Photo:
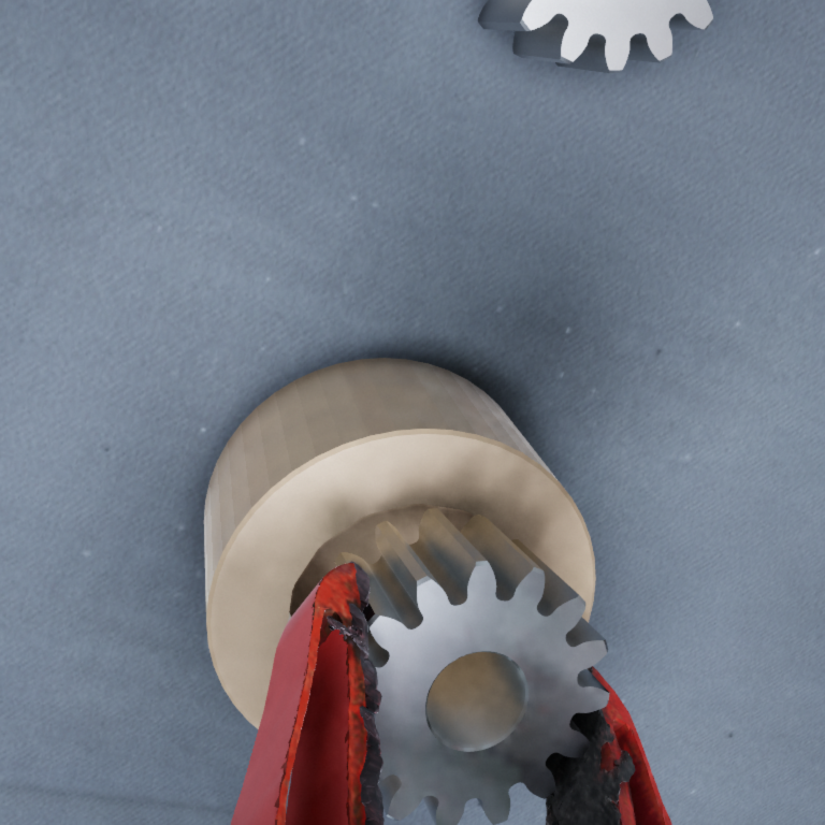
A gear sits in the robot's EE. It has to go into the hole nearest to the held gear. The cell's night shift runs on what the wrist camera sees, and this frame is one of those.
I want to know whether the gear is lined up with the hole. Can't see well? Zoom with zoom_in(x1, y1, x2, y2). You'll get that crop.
zoom_in(290, 315, 800, 825)
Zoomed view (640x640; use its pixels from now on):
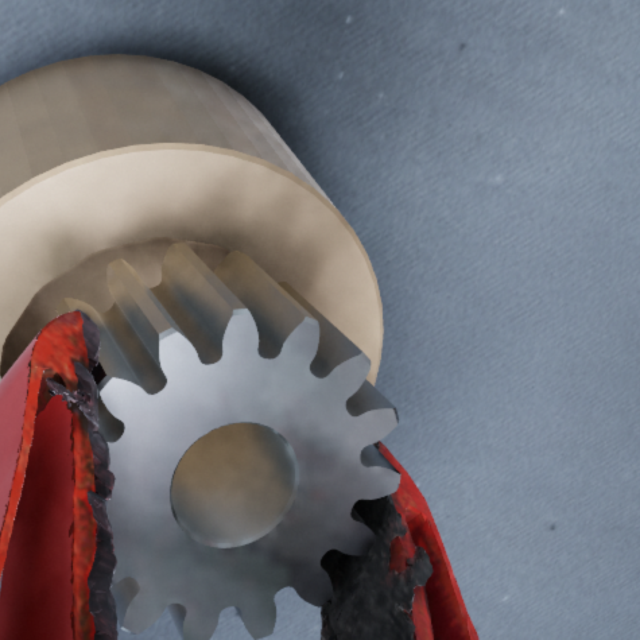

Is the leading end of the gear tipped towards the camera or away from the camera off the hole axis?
away

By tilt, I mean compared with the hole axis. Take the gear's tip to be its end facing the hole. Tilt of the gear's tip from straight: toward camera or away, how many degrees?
Away, 8°

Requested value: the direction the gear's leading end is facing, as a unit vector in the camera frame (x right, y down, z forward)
[-0.26, -0.21, 0.94]

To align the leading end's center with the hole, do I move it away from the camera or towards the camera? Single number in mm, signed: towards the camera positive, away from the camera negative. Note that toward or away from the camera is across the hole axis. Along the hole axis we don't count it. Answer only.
-2.9

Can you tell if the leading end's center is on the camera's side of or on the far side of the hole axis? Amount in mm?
camera's side, 2.9 mm

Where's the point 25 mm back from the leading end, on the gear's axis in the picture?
[234, 483]

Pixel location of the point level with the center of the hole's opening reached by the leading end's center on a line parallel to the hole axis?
[158, 352]

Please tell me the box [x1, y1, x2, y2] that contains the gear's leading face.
[20, 242, 319, 535]

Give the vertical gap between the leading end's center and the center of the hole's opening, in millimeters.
10.0 mm

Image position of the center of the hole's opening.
[149, 373]

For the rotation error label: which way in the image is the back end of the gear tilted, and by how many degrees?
Right, 6°

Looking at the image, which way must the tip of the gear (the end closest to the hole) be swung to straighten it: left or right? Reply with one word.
right

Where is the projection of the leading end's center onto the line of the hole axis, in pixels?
[164, 415]

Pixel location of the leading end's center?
[174, 393]
